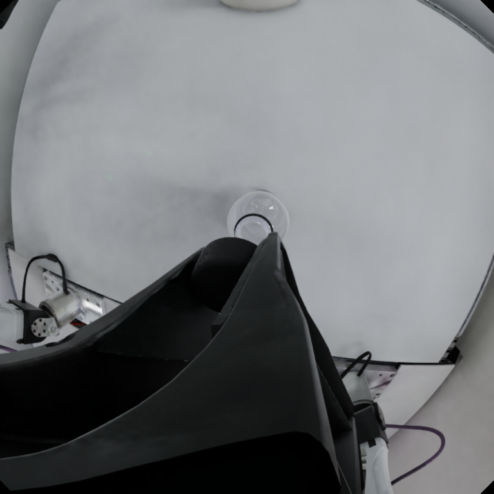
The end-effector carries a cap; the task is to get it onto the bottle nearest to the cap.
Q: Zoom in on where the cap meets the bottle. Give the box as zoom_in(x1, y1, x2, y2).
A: zoom_in(140, 150, 320, 330)
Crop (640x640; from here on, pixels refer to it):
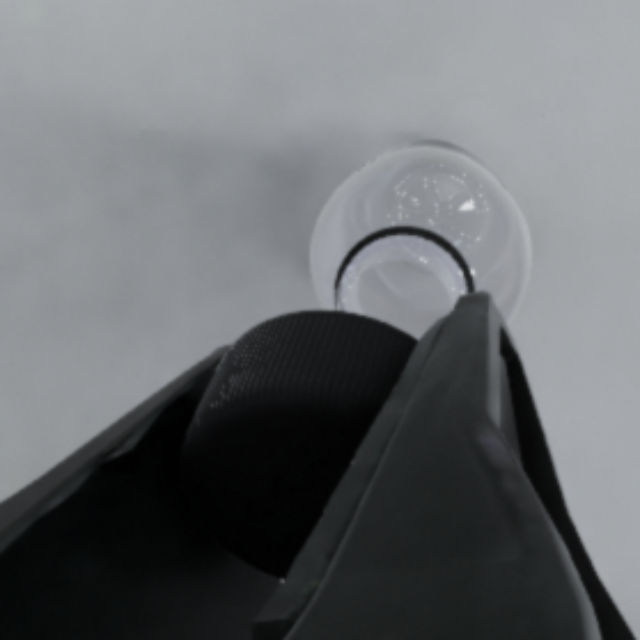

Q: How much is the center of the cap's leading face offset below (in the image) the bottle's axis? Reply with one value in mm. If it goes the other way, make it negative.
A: -6

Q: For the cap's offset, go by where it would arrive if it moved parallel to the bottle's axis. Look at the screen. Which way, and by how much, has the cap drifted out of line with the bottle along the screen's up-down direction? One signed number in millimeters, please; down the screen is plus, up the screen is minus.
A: -6 mm

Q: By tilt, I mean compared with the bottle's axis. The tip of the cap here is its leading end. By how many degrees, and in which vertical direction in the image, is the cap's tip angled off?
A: 19.0° up

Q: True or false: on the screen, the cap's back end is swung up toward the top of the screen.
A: False

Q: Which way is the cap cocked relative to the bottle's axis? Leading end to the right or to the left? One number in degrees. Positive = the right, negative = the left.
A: +2.5

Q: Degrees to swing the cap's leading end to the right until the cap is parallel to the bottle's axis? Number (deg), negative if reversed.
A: -2.5
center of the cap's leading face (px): (339, 418)
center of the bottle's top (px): (398, 312)
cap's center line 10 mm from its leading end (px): (321, 479)
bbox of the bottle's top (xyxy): [337, 252, 460, 371]
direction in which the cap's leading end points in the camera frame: [0.15, -0.58, 0.80]
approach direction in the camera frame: [0.12, -0.28, 0.95]
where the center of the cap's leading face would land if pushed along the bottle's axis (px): (400, 281)
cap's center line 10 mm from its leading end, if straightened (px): (323, 454)
